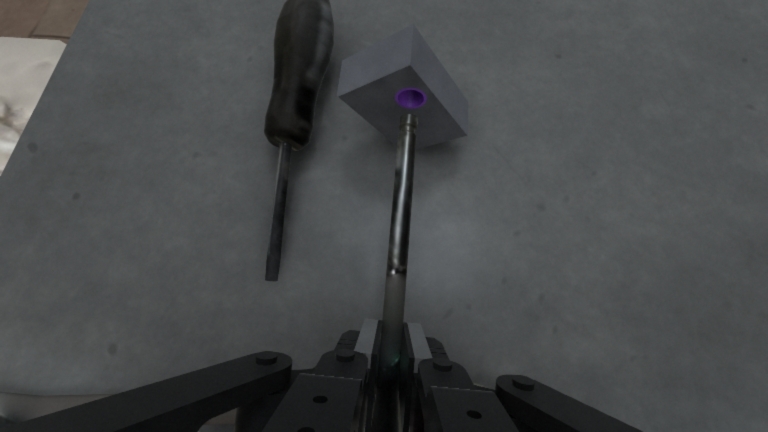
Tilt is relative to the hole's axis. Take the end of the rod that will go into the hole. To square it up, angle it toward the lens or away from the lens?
Away from the lens

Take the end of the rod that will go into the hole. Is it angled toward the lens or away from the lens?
Toward the lens

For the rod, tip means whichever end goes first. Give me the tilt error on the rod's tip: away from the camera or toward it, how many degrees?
Toward the camera, 4°
